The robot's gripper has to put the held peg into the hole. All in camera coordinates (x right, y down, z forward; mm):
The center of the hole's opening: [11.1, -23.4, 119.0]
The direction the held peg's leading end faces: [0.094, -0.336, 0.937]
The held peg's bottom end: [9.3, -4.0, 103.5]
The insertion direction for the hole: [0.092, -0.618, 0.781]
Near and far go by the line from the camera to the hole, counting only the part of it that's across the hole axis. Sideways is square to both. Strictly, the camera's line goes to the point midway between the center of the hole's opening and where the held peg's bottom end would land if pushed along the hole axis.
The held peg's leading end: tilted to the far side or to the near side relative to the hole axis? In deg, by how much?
Far side, 19 degrees
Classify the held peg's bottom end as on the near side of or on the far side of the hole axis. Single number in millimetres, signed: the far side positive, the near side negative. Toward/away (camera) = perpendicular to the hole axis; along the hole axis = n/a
5.5
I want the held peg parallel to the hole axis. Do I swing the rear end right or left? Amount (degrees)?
0 degrees
